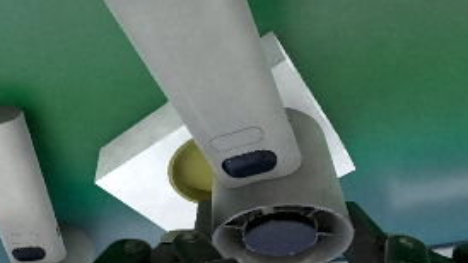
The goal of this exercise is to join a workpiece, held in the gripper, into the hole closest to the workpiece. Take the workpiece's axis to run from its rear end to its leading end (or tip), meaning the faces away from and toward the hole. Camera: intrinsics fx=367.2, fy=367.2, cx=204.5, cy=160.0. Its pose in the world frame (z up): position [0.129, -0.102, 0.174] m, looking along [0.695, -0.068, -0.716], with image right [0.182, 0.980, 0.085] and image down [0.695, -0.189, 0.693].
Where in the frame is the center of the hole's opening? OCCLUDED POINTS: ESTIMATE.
(222, 171)
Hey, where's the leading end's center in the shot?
(268, 146)
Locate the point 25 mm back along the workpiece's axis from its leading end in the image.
(273, 186)
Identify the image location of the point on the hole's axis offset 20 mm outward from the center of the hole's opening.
(226, 198)
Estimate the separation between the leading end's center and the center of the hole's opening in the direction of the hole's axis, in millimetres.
8.9 mm
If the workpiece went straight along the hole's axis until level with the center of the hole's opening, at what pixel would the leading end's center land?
(264, 135)
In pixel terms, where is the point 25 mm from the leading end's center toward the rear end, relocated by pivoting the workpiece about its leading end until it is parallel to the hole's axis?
(279, 183)
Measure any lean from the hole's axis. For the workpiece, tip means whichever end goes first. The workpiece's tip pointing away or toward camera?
toward
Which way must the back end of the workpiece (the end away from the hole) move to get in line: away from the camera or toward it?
Toward it
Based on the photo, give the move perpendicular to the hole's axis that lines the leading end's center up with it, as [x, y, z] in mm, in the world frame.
[20.9, -25.8, 0.0]
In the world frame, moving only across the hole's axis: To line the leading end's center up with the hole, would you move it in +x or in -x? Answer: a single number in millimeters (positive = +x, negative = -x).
20.9
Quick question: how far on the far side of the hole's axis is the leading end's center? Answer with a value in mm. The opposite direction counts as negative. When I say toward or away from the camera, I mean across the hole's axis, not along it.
-19.5
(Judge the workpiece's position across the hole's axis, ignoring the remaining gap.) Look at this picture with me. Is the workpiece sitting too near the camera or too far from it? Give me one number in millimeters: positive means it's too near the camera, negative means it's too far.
+19.5 mm
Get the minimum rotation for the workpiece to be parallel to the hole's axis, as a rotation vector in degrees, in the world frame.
[-7, -4, 0]
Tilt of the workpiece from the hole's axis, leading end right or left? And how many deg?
right, 7°
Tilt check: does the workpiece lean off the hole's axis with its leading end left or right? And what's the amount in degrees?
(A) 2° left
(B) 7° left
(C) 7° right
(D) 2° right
C
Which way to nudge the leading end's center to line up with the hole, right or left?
left
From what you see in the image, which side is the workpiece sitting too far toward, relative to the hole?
The right
